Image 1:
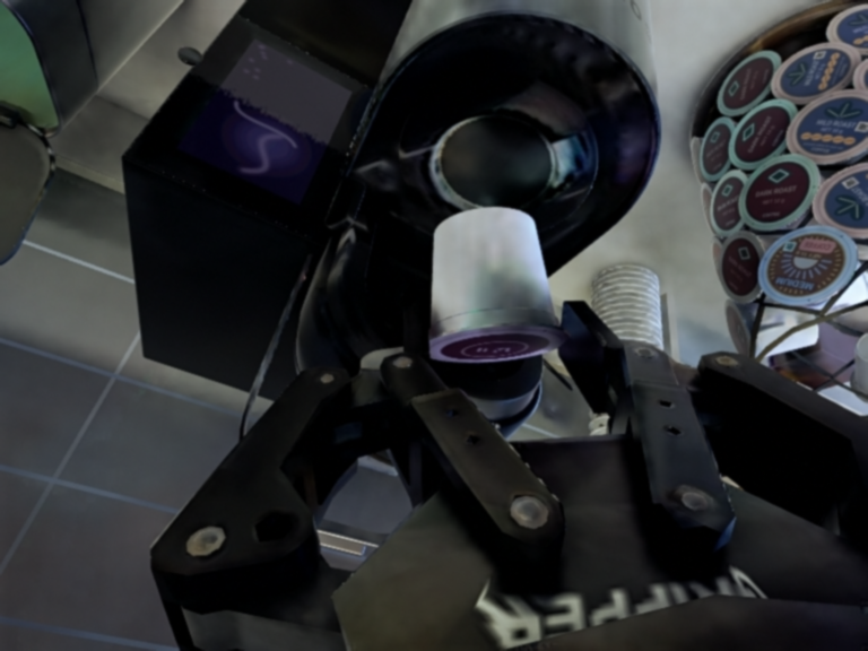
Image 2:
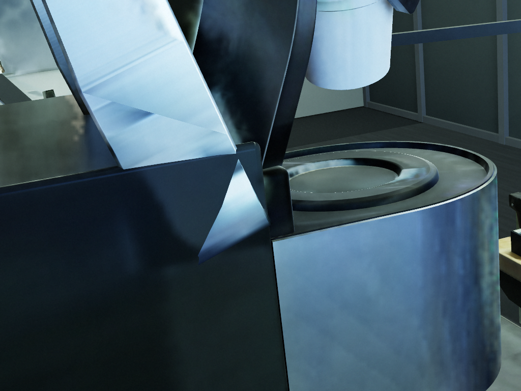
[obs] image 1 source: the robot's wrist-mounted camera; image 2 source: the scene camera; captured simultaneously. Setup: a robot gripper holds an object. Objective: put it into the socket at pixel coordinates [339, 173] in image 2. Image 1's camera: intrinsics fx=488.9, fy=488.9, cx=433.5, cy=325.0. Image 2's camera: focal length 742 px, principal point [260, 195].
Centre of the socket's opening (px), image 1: [493, 172]
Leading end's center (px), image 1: [483, 230]
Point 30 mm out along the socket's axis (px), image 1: [485, 222]
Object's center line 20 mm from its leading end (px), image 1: [488, 281]
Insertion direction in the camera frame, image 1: [0.18, -0.83, 0.53]
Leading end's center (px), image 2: [346, 69]
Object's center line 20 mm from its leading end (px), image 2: [343, 27]
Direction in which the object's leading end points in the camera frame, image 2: [0.14, 0.78, 0.61]
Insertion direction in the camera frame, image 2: [0.11, 0.95, 0.29]
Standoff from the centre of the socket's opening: 44.1 mm
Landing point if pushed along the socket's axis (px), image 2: [354, 167]
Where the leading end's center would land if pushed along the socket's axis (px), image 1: [497, 153]

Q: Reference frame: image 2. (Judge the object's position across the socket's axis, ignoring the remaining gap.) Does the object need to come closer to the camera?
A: Yes.

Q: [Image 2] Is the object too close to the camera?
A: No.

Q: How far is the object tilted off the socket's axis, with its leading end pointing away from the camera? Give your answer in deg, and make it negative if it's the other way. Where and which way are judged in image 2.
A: 21

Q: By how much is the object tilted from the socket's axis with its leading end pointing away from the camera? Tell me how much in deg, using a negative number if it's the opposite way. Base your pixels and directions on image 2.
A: 21

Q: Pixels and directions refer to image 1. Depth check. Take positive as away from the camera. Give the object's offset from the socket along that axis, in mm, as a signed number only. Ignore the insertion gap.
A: -9.9

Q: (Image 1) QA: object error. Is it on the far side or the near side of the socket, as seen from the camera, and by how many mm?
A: Near side, 9.9 mm
